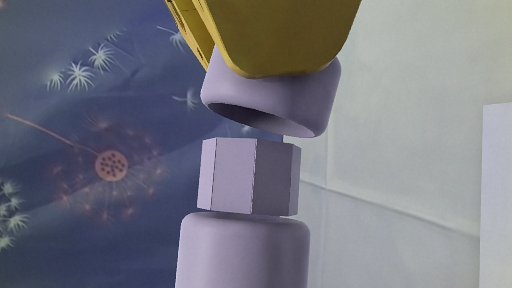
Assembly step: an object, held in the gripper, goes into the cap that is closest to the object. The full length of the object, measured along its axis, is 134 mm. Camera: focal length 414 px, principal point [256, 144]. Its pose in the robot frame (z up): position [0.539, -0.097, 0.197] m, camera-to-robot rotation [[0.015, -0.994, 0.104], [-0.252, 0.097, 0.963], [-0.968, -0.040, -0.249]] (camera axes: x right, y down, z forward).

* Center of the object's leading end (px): [252, 144]
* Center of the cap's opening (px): [260, 121]
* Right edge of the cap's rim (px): [314, 136]
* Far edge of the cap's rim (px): [258, 128]
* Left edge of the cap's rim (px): [207, 105]
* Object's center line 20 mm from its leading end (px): [243, 264]
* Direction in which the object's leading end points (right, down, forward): [0.08, -0.99, 0.11]
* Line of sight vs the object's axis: 83.8 deg
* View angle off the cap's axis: 80.8 deg
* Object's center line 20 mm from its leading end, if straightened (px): [220, 259]
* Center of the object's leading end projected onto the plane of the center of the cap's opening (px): [258, 122]
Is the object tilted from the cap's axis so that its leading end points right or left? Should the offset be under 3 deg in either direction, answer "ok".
Left
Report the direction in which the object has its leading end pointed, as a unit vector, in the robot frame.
[1.00, -0.01, -0.06]
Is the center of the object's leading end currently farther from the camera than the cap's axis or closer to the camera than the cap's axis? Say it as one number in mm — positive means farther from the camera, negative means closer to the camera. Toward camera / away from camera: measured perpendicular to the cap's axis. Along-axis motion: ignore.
2.6
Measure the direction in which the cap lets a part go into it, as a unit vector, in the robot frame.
[0.97, -0.06, -0.25]
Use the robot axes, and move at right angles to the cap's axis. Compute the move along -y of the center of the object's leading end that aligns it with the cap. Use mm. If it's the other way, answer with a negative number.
2.6
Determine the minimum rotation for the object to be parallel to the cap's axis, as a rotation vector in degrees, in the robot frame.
[0, 11, -3]
